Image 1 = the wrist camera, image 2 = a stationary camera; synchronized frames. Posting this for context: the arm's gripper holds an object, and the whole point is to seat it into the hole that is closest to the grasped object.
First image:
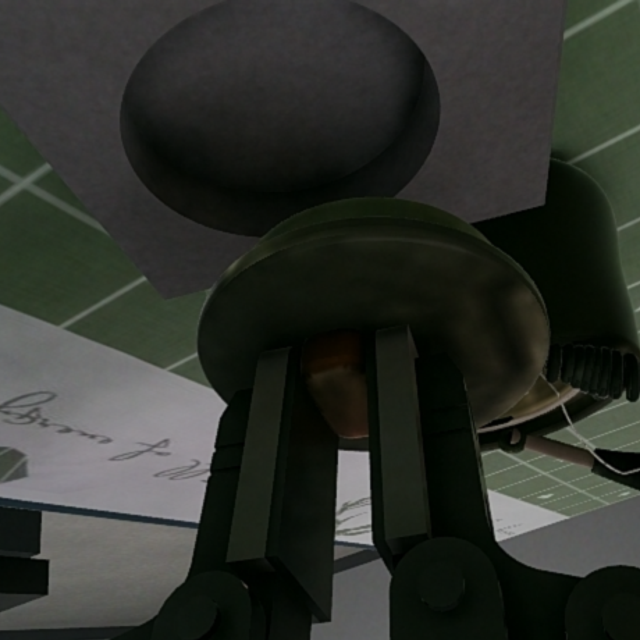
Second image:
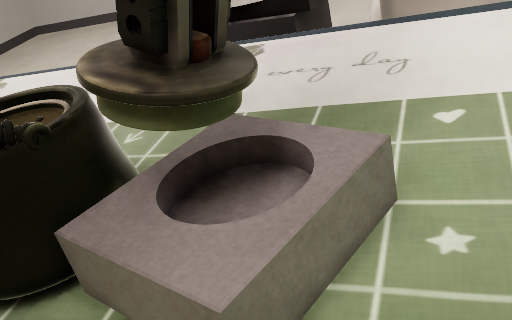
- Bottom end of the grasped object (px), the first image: (373, 302)
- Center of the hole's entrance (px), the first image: (288, 138)
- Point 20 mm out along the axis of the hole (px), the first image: (303, 218)
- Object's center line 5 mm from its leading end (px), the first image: (374, 323)
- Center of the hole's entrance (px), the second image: (234, 174)
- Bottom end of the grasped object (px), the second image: (171, 99)
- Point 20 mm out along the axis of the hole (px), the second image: (220, 127)
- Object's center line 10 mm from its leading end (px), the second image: (169, 71)
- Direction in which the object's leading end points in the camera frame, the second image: [-0.03, 0.86, 0.51]
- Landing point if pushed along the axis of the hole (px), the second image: (198, 180)
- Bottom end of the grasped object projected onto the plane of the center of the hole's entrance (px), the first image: (342, 167)
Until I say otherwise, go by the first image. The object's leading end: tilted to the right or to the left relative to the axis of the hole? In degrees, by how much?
Right, 9.1°
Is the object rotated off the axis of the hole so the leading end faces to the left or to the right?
Right
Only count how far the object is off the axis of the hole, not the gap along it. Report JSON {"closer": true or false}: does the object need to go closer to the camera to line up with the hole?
{"closer": true}
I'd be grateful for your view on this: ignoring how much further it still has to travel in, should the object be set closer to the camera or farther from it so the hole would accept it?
closer
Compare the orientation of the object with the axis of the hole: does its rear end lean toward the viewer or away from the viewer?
Toward
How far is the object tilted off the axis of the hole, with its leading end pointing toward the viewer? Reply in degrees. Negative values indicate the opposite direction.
-11.7
